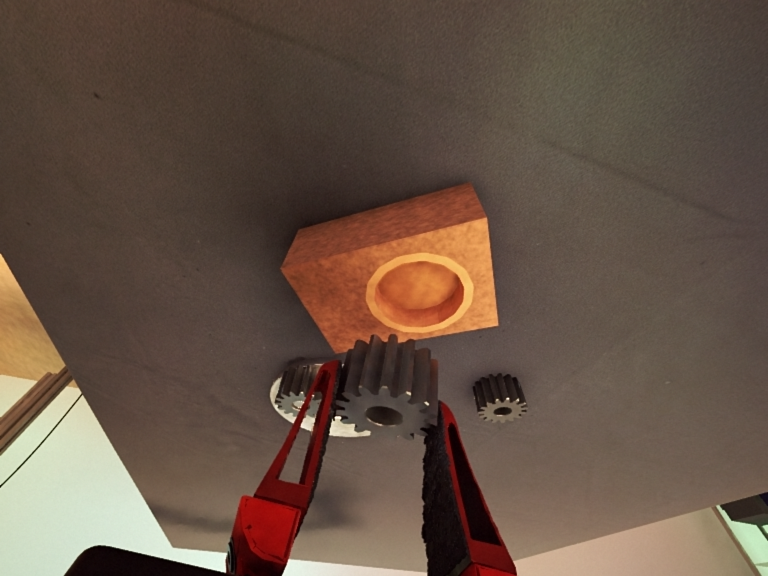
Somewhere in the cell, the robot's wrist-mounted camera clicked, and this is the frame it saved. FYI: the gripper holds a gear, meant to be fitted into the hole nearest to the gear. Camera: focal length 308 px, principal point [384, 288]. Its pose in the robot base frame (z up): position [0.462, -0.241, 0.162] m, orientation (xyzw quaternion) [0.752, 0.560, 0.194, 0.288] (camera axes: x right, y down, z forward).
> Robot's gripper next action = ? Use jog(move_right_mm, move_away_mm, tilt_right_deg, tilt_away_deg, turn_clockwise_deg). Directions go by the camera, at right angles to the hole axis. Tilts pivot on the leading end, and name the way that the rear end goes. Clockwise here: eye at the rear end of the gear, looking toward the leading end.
jog(14.3, -7.0, 7, 1, 0)
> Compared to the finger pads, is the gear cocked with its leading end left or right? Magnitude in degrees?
0.2° right
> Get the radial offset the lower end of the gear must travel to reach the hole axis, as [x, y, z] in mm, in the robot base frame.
[-3.5, 15.6, 0.0]
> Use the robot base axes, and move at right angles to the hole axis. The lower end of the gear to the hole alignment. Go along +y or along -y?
+y
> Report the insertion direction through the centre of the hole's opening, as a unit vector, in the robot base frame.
[0.00, 0.00, -1.00]
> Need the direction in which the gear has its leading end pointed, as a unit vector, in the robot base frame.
[0.04, 0.11, -0.99]
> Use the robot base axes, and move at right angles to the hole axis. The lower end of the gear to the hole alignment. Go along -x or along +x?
-x
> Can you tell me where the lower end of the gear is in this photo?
[391, 364]
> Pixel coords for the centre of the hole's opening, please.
[418, 297]
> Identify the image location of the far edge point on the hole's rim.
[418, 327]
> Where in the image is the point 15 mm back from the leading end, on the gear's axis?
[387, 393]
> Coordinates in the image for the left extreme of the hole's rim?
[374, 298]
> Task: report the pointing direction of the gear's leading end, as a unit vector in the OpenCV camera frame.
[0.15, -0.64, 0.76]
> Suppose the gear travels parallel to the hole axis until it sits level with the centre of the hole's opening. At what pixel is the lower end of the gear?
[392, 307]
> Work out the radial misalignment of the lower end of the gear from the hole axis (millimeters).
16.0
